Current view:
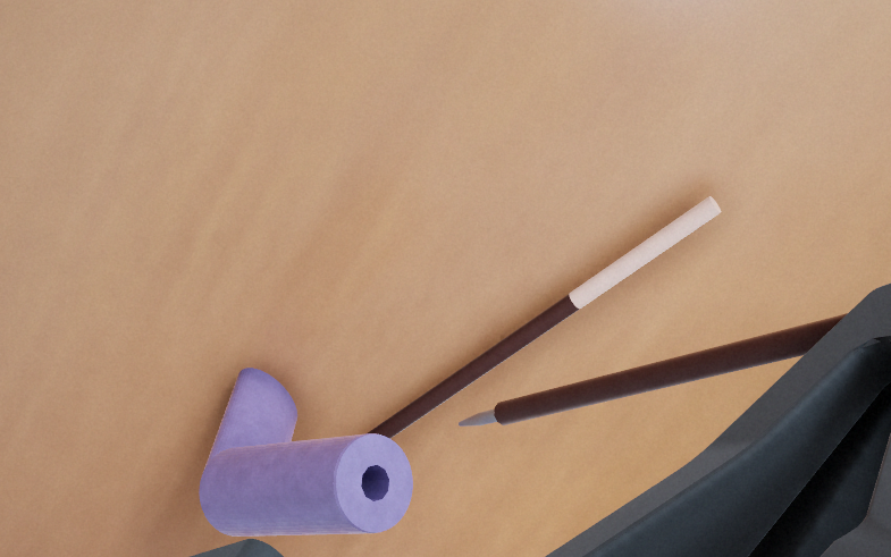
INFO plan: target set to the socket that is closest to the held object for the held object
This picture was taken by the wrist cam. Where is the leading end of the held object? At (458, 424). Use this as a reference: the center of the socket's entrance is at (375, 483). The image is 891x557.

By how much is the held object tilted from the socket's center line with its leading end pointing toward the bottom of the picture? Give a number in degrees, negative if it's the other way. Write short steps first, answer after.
Leading end at (458, 424)
50 mm back along its center line: (674, 371)
If it were straight, that would be at (696, 399)
The difference has a component of 29.3 px toward the top of the picture
At about 7.1 px/mm, that's 29.3 / 7.1 = 4.1 mm
Its back end leans asin(4.1 / 50) = 5° that way, so its leading end points toward the bottom of the picture
=> 5
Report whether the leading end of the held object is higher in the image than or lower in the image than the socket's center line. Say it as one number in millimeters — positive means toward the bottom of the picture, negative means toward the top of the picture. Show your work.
Leading end at (458, 424), socket at (375, 483)
Gap along the axis ≈ 17.6 mm
Pushed straight in, it lands at (391, 431)
Its miss has a component of 50.2 px toward the top of the picture
Scale that way ≈ 5.75 px/mm
Offset = 50.2 / 5.75 = 8.7 mm
=> -8.7
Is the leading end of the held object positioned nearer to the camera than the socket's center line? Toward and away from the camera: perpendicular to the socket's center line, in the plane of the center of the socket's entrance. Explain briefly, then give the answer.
Leading end at (458, 424), socket at (375, 483)
Gap along the axis ≈ 17.6 mm
Pushed straight in, it lands at (391, 431)
Its miss has a component of 19.3 px further from the camera
Scale that way ≈ 4.48 px/mm
Offset = 19.3 / 4.48 = 4.3 mm
=> No
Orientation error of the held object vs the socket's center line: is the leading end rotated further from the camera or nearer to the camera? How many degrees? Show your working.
If it were straight, the held object would be seen about 42° from end-on
It's seen about 38° from end-on
Its back end leans 42 - 38 = 4° nearer to the camera, so its leading end points further from the camera
=> 4° further
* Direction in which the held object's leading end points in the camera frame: [-0.66, 0.20, 0.73]
